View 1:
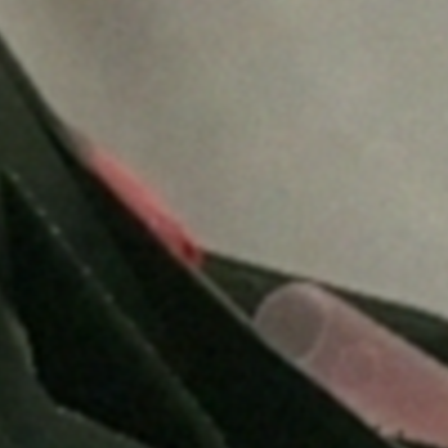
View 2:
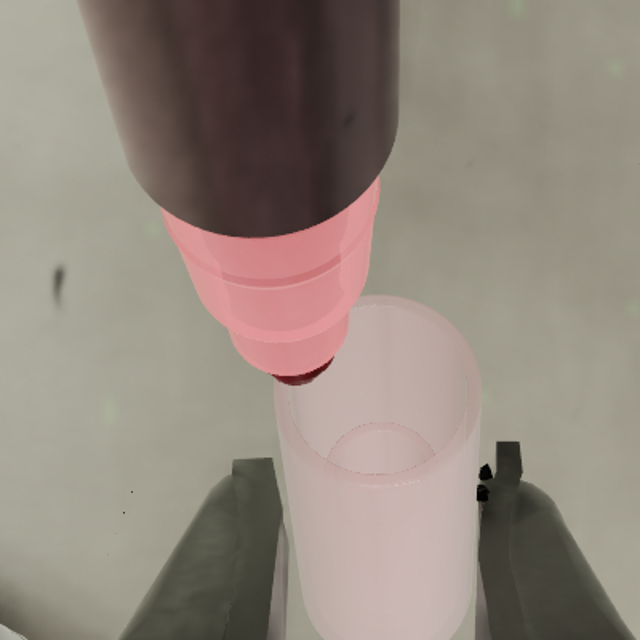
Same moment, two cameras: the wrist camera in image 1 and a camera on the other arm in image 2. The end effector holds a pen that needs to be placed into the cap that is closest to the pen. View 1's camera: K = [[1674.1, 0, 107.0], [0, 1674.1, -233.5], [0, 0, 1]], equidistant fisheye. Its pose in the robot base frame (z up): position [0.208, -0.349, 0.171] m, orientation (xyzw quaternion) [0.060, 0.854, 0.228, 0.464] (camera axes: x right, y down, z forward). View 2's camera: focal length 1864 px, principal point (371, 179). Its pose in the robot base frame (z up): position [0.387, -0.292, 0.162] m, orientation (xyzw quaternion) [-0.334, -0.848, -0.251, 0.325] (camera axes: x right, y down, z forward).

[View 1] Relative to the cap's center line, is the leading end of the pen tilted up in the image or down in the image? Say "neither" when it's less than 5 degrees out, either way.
neither
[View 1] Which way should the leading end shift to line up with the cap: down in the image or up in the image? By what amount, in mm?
down, 0.2 mm
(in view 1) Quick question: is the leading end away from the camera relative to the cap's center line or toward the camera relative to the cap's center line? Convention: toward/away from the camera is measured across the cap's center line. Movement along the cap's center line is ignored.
away
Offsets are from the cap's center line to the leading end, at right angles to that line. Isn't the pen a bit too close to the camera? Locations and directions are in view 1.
No
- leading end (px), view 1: (196, 265)
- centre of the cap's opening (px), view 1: (289, 327)
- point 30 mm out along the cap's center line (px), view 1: (141, 231)
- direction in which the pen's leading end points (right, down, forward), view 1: [0.64, 0.58, 0.51]
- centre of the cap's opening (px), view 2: (377, 388)
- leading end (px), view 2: (301, 368)
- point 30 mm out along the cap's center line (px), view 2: (364, 140)
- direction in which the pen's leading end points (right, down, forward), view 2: [0.02, 0.47, 0.88]
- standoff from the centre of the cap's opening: 14.1 mm
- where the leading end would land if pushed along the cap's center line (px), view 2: (314, 461)
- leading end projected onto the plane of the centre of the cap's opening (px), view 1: (261, 307)
